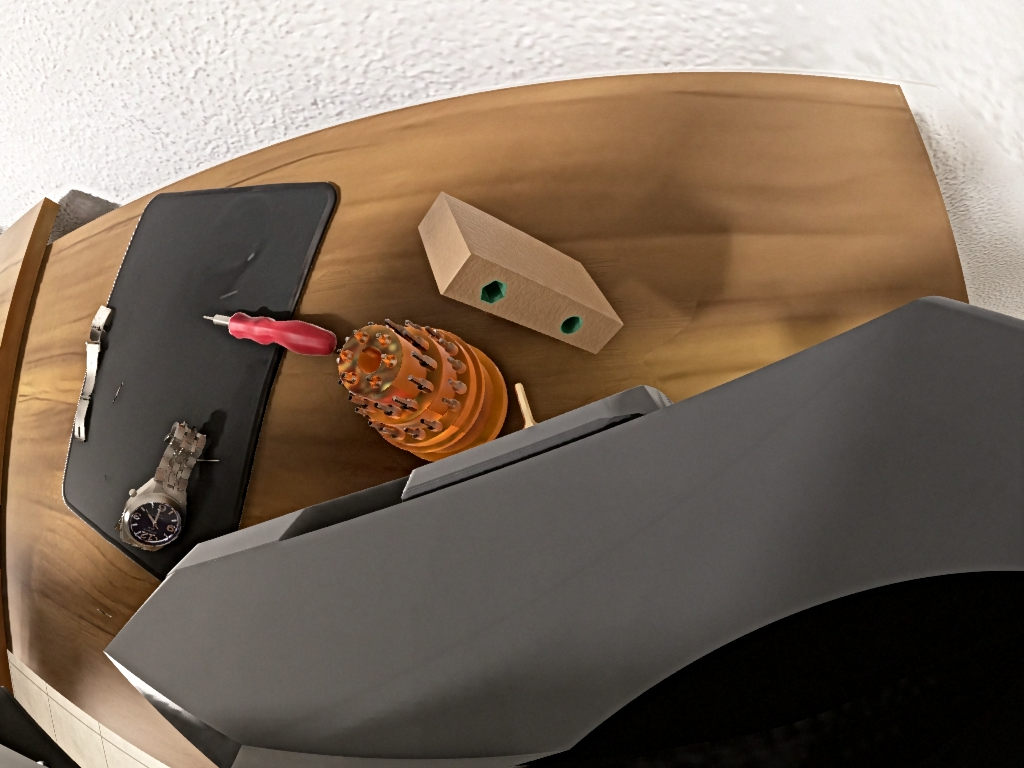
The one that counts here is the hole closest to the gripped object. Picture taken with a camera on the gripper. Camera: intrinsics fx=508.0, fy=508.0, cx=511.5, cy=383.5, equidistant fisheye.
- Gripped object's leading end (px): (517, 383)

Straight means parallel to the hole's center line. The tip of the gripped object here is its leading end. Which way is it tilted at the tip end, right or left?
right

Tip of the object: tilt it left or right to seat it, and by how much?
Left by 7°
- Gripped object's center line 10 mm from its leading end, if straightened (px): (531, 416)

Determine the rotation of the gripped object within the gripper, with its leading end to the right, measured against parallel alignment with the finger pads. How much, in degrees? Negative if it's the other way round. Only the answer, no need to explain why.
1

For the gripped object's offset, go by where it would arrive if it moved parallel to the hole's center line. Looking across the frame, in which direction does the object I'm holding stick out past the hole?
To the left.

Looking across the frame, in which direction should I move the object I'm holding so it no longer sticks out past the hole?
To the right.
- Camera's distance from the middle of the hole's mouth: 14.1 cm

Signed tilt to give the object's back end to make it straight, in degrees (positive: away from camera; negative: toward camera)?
-20°

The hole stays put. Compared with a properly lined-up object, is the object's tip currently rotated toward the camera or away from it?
The tip is rotated 20° toward the camera.
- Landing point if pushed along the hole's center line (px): (480, 297)
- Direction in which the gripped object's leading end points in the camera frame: [-0.28, -0.91, 0.31]
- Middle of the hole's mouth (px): (493, 292)
